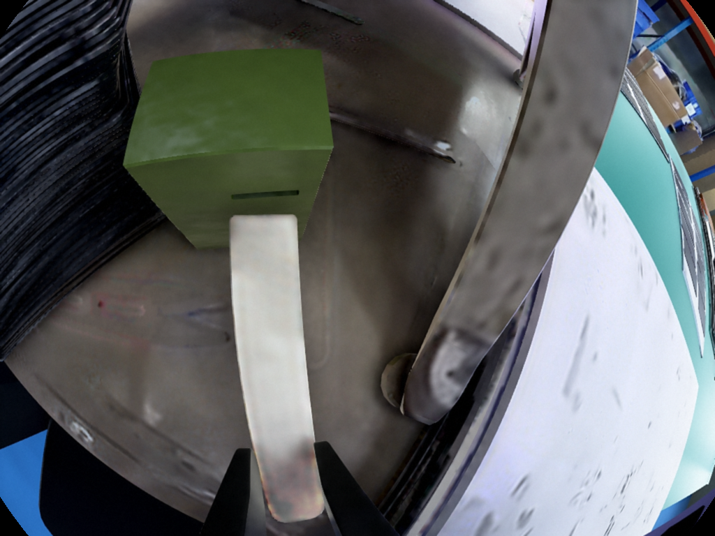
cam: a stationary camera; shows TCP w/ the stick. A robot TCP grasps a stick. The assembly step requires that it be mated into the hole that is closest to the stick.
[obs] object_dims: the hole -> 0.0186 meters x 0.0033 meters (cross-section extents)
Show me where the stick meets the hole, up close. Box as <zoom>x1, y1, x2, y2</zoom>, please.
<zoom>80, 150, 440, 510</zoom>
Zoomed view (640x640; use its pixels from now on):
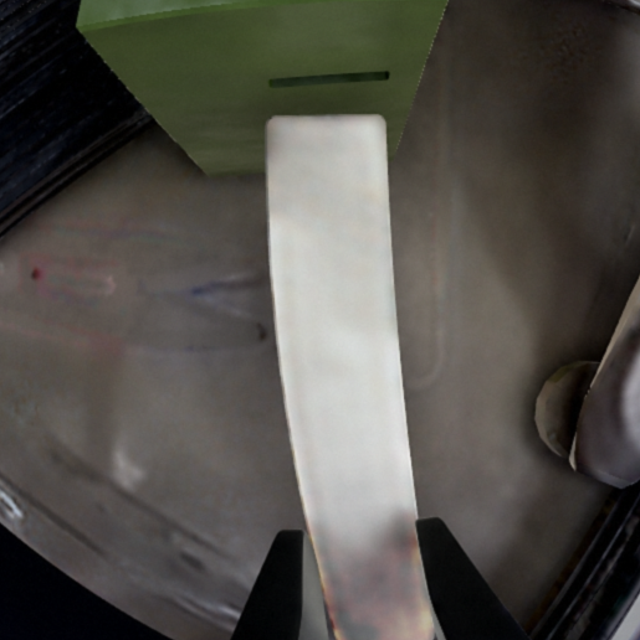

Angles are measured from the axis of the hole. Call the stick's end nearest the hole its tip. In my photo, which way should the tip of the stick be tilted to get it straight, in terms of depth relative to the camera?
Away from the camera

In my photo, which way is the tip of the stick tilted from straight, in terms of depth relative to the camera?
Toward the camera

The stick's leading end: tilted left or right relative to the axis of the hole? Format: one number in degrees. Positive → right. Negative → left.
2

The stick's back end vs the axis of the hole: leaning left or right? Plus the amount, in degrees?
2° left

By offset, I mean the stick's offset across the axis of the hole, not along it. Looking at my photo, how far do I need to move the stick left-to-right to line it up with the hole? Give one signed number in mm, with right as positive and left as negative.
+0.8 mm

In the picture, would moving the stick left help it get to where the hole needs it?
No

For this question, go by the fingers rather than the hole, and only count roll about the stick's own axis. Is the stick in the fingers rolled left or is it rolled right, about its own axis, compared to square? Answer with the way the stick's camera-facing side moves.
right

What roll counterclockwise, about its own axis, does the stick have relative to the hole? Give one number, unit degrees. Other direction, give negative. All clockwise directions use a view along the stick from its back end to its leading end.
-5

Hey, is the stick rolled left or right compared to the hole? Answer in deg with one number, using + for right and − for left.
5

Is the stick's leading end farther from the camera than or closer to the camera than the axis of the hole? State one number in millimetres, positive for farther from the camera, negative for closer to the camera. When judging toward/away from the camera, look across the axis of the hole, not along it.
-0.2

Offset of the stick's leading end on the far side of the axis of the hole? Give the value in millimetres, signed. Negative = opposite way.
-0.2

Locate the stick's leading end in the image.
[325, 116]

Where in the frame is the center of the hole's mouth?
[329, 79]

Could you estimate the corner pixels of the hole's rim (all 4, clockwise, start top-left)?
[267, 79], [390, 71], [388, 80], [270, 88]

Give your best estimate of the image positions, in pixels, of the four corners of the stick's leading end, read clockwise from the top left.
[265, 115], [386, 113], [383, 117], [266, 119]

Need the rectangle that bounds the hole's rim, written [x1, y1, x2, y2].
[267, 71, 390, 88]

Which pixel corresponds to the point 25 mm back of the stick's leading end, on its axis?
[332, 286]

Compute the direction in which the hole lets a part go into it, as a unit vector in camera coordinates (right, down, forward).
[-0.14, -0.98, 0.15]

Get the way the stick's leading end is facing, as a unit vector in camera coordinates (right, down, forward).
[-0.06, -1.00, 0.04]

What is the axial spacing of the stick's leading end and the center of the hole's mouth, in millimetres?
6.0

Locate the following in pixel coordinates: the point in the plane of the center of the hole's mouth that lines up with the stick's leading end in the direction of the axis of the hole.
[323, 79]

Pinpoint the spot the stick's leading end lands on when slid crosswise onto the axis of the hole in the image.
[330, 116]

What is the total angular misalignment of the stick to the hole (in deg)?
8
